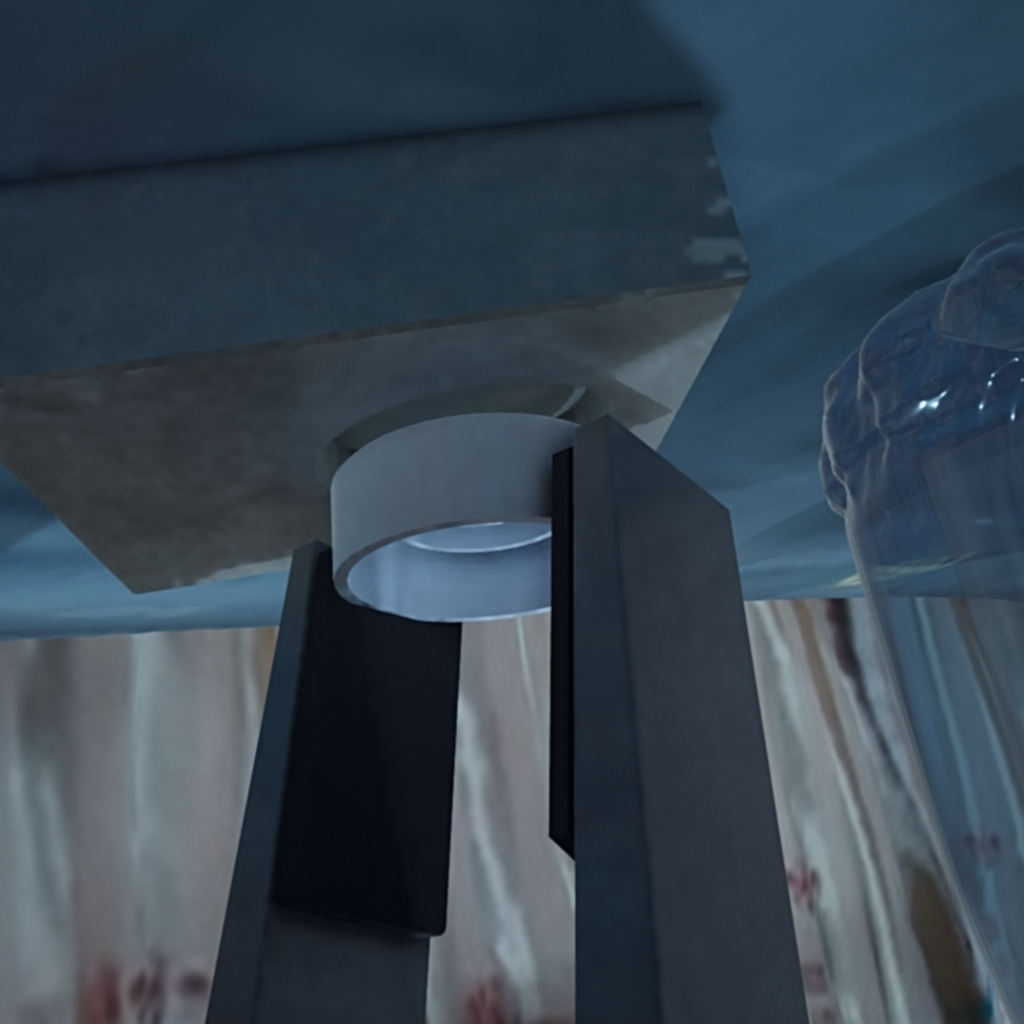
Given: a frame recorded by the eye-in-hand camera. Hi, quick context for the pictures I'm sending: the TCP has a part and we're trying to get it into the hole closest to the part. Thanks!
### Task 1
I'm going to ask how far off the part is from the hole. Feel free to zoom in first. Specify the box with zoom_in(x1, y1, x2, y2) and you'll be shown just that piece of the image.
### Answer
zoom_in(230, 210, 820, 800)
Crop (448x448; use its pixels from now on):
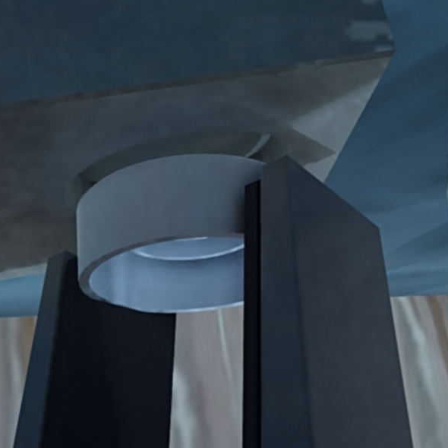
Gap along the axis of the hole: 3.4 mm

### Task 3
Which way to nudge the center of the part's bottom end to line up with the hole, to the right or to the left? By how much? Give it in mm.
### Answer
0.5 mm left

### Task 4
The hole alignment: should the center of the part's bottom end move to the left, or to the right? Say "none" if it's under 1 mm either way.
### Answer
none
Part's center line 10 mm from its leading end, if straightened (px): (201, 265)
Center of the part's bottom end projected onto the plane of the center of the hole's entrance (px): (185, 182)
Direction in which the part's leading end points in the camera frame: [-0.09, -0.92, 0.38]
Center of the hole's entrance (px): (181, 182)
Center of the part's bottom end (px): (189, 203)
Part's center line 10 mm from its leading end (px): (194, 264)

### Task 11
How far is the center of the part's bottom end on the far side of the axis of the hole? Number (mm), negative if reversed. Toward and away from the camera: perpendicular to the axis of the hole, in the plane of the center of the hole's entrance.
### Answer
0.6
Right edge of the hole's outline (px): (295, 159)

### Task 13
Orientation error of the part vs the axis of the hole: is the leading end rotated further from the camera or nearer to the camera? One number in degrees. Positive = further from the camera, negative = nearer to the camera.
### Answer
5.2

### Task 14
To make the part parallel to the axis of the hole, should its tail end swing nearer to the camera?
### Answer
No
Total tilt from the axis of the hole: 7.9°
